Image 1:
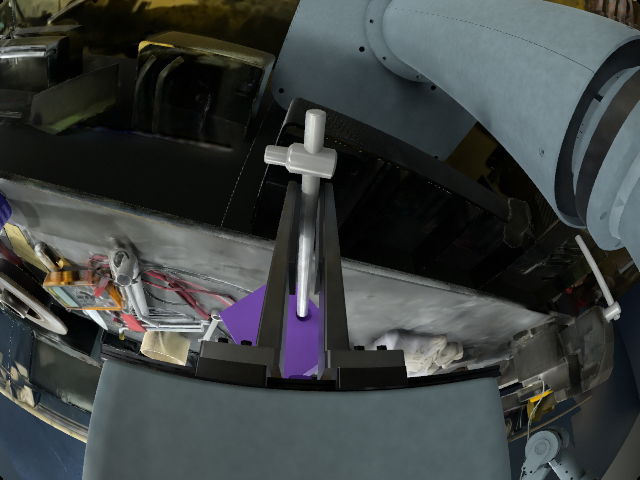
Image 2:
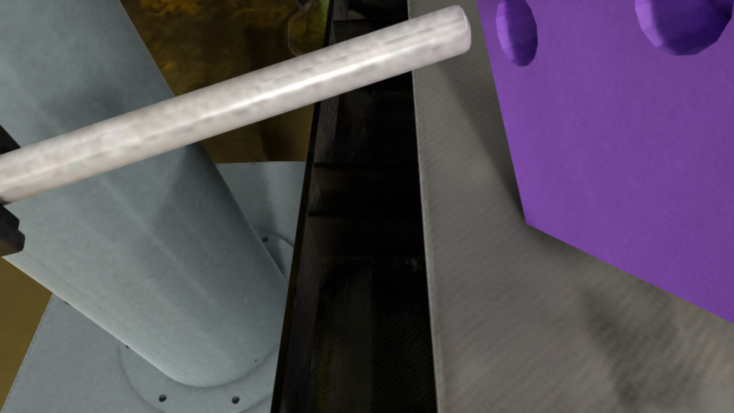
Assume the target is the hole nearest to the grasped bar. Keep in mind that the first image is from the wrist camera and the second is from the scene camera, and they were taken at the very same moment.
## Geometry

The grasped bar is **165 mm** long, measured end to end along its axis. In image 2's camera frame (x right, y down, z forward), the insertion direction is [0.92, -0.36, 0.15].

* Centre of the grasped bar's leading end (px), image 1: [302, 313]
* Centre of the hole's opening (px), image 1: [303, 313]
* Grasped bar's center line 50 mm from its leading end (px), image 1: [304, 277]
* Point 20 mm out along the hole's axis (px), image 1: [301, 303]
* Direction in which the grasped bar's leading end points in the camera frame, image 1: [-0.09, 0.71, 0.70]
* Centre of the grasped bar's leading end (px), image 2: [465, 27]
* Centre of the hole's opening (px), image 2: [515, 30]
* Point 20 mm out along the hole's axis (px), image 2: [428, 61]
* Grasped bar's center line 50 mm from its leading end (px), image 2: [218, 106]
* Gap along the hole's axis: 12.3 mm
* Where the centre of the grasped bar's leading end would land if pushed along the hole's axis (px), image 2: [520, 8]
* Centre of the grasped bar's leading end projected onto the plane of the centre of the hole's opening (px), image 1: [303, 319]
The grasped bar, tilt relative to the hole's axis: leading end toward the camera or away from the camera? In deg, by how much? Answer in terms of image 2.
Toward, 9°
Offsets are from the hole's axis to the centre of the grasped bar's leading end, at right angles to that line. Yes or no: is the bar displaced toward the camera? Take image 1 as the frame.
Yes
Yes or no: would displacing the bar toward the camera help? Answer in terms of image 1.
No
